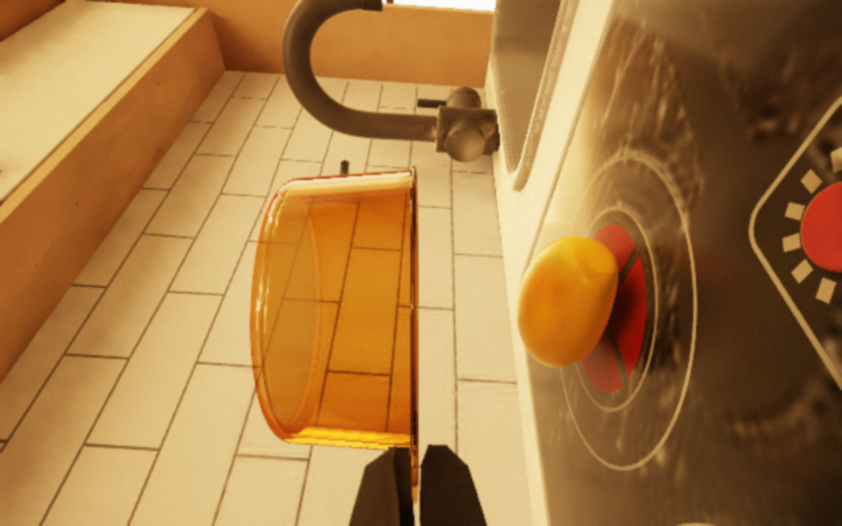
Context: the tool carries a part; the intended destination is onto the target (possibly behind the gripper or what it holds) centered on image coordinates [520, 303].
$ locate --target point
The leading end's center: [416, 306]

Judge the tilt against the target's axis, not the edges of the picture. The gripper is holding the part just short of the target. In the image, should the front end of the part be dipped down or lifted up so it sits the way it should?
down
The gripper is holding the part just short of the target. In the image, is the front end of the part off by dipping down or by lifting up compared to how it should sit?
up
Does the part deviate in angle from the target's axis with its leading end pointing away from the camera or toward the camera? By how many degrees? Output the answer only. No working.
0°
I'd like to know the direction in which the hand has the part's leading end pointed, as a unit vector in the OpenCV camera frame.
[1.00, 0.00, 0.02]
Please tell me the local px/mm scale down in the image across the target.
3.3
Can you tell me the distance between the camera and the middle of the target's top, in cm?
14.3 cm
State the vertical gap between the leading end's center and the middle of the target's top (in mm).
31.7
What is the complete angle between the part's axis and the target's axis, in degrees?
4
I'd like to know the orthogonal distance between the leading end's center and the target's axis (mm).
3.5
